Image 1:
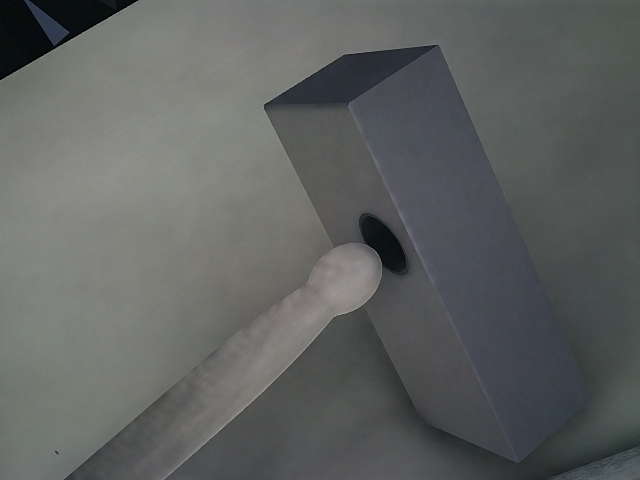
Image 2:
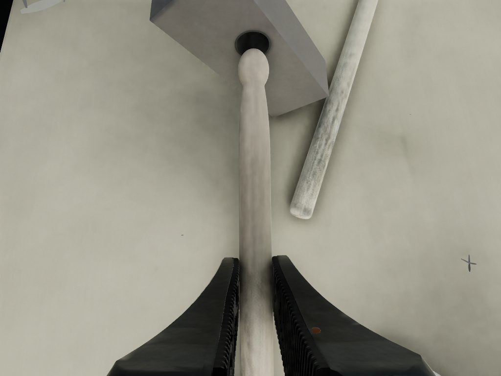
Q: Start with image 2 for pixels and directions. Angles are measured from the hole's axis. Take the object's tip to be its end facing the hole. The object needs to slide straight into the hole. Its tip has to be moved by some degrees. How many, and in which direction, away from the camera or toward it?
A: 11 degrees, away from the camera.
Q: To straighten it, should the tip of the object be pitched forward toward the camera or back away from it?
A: The tip should be pitched back away from the camera.
